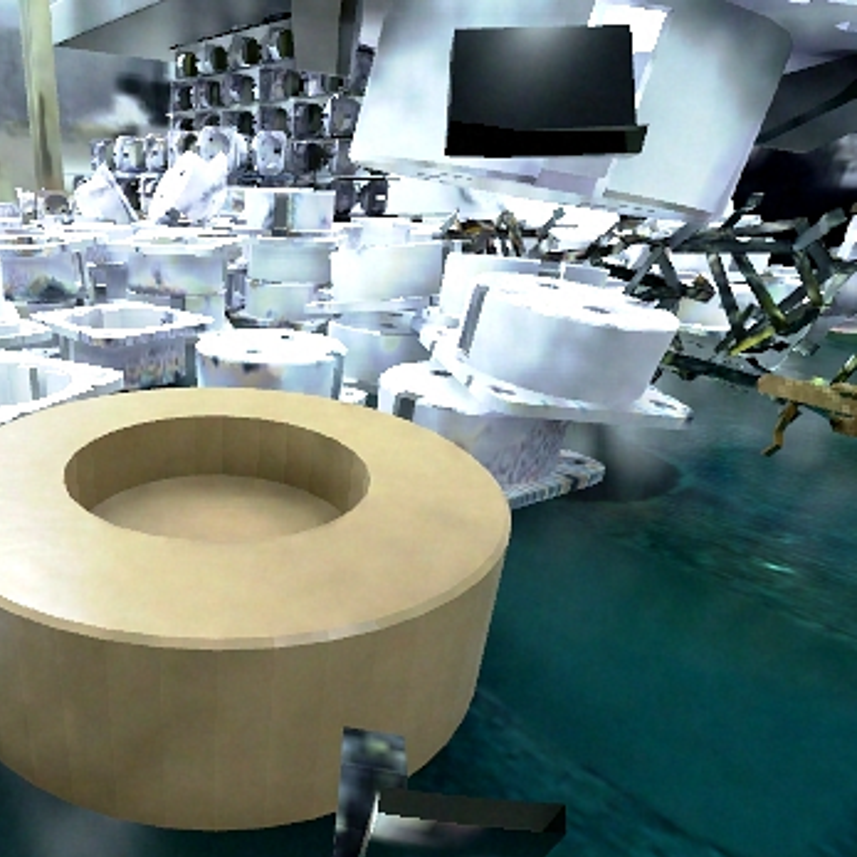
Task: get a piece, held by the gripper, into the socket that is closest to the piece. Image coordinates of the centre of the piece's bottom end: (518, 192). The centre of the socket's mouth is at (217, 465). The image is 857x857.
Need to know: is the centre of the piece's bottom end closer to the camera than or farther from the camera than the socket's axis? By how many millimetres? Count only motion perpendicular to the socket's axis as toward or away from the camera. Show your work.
Bottom at (518, 192), socket at (217, 465)
Gap along the axis ≈ 35.8 mm
Pushed straight in, it lands at (467, 465)
Its miss has a component of 23.3 px farther from the camera
Scale that way ≈ 2.76 px/mm
Offset = 23.3 / 2.76 = 8.4 mm
=> 8.4 mm farther
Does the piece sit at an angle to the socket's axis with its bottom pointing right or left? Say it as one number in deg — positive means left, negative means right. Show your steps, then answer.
Bottom at (518, 192)
10 mm back along its center line: (549, 98)
If it were straight, that would be at (536, 96)
The difference has a component of 13.9 px right
At about 9.38 px/mm, that's 13.9 / 9.38 = 1.5 mm
Its tail end leans asin(1.5 / 10) = 9° that way, so its bottom points left
=> 9
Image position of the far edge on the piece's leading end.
(489, 193)
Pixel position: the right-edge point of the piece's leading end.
(700, 225)
